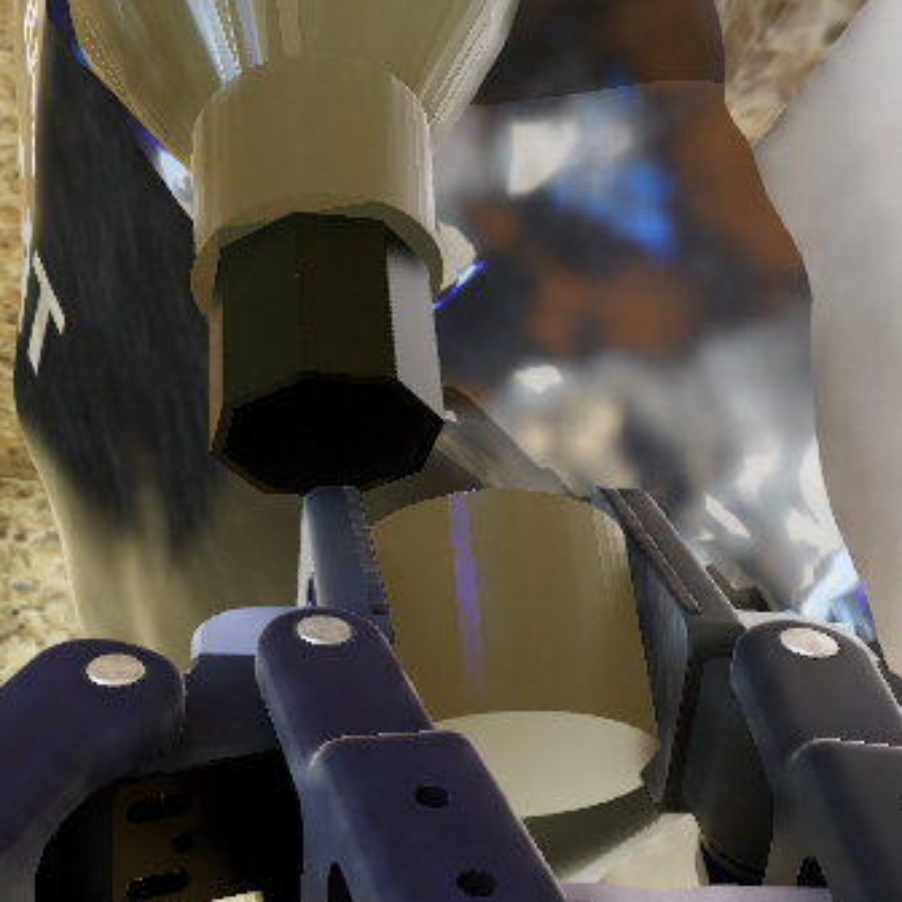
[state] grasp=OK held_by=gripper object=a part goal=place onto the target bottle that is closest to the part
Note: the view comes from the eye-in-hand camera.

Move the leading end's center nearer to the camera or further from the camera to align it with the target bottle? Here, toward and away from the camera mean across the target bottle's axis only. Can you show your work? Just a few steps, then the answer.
Leading end at [483, 557], target bottle at [326, 439]
Gap along the axis ≈ 8.5 mm
Pushed straight on, it lands at [475, 495]
Its miss has a component of 68.7 px further from the camera
Scale that way ≈ 4.56 px/mm
Offset = 68.7 / 4.56 = 15.1 mm
Answer: nearer
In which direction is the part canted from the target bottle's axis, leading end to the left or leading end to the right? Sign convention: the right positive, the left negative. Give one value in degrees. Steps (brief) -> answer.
Leading end at [483, 557]
20 mm back along its center line: [501, 720]
If it were straight, that would be at [503, 721]
The difference has a component of 2.1 px to the left
At about 9.4 px/mm, that's 2.1 / 9.4 = 0.2 mm
Its rear end leans asin(0.2 / 20) = 1° that way, so its leading end points to the right
Answer: 1
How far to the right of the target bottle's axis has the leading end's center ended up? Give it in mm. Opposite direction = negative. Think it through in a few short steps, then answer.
Leading end at [483, 557], target bottle at [326, 439]
Gap along the axis ≈ 8.5 mm
Pushed straight on, it lands at [475, 495]
Its miss has a component of 144.1 px to the right
Scale that way ≈ 8.72 px/mm
Offset = 144.1 / 8.72 = 16.5 mm
Answer: 16.5
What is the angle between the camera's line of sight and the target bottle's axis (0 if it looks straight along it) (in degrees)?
57
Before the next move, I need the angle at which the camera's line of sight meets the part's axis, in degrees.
62
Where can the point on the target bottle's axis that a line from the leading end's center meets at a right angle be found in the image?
[329, 504]
